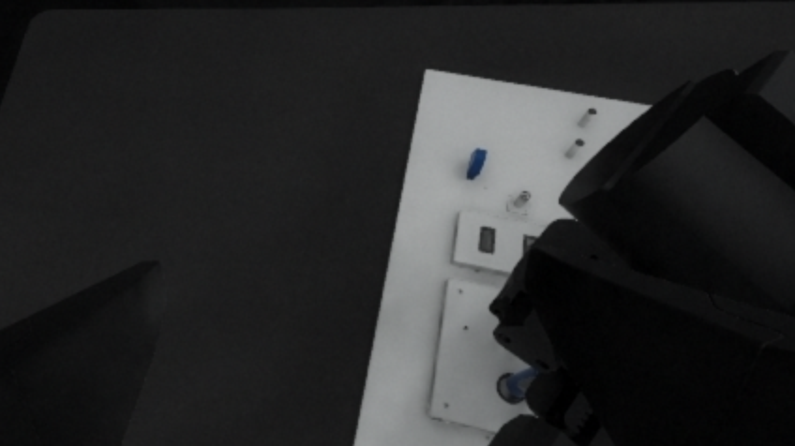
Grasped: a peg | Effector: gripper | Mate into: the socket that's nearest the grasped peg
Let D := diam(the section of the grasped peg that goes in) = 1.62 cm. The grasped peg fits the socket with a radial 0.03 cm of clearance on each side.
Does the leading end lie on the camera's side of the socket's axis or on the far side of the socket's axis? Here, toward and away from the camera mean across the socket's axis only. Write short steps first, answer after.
Leading end at (517, 385), socket at (511, 388)
Gap along the axis ≈ 1.9 mm
Pushed straight in, it lands at (516, 386)
Its miss has a component of 5.4 px away from the camera
Scale that way ≈ 1.31 px/mm
Offset = 5.4 / 1.31 = 4.1 mm
=> far side

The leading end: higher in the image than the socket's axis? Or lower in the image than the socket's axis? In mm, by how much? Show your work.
Leading end at (517, 385), socket at (511, 388)
Gap along the axis ≈ 1.9 mm
Pushed straight in, it lands at (516, 386)
Its miss has a component of 0.6 px up in the image
Scale that way ≈ 1.49 px/mm
Offset = 0.6 / 1.49 = 0.4 mm
=> higher, 0.4 mm

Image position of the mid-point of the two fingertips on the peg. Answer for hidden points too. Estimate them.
(531, 380)

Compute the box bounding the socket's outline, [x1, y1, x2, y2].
[499, 376, 523, 400]

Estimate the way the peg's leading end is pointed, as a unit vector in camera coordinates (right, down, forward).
[0.04, 0.41, 0.91]
